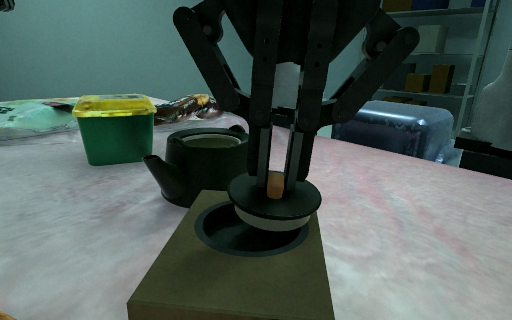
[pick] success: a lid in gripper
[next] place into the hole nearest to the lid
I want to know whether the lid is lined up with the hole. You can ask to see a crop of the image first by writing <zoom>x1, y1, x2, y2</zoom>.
<zoom>130, 110, 340, 320</zoom>
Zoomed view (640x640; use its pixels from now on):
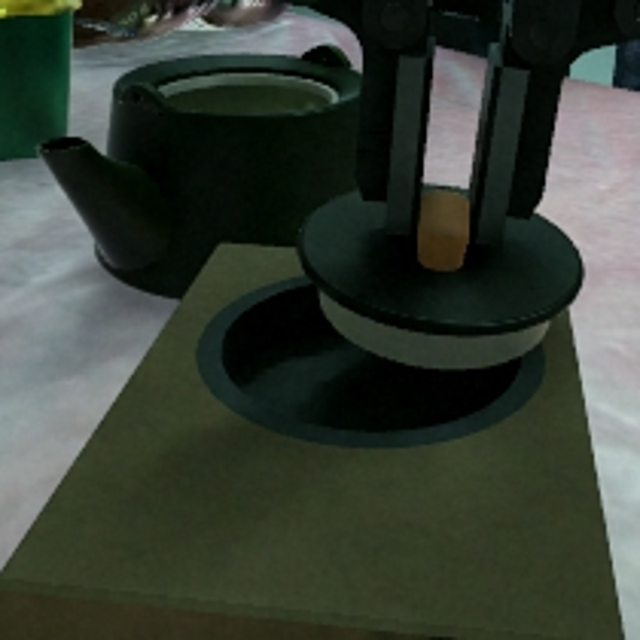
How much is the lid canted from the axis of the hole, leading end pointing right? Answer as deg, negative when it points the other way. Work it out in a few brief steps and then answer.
Leading end at (434, 300)
20 mm back along its center line: (444, 217)
If it were straight, that would be at (438, 213)
The difference has a component of 5.2 px right
At about 4.89 px/mm, that's 5.2 / 4.89 = 1.1 mm
Its back end leans asin(1.1 / 20) = 3° that way, so its leading end points left
Final answer: -3
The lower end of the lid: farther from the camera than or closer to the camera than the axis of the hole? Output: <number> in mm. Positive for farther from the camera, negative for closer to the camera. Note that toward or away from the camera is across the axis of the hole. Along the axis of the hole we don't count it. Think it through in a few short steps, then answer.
Leading end at (434, 300), hole at (371, 344)
Gap along the axis ≈ 4.0 mm
Pushed straight in, it lands at (433, 317)
Its miss has a component of 29.2 px farther from the camera
Scale that way ≈ 2.36 px/mm
Offset = 29.2 / 2.36 = 12.4 mm
Final answer: 12.4
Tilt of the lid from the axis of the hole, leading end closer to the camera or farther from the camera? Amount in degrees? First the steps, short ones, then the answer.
Leading end at (434, 300)
20 mm back along its center line: (444, 217)
If it were straight, that would be at (438, 213)
The difference has a component of 3.4 px closer to the camera
At about 1.83 px/mm, that's 3.4 / 1.83 = 1.9 mm
Its back end leans asin(1.9 / 20) = 5° that way, so its leading end points farther from the camera
Final answer: Farther, 5°
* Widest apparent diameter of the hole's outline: 300 px
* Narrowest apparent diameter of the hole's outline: 152 px
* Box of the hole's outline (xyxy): [220, 278, 520, 431]
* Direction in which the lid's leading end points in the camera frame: [-0.08, 0.91, 0.40]
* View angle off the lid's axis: 58°
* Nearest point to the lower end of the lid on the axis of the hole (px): (371, 326)
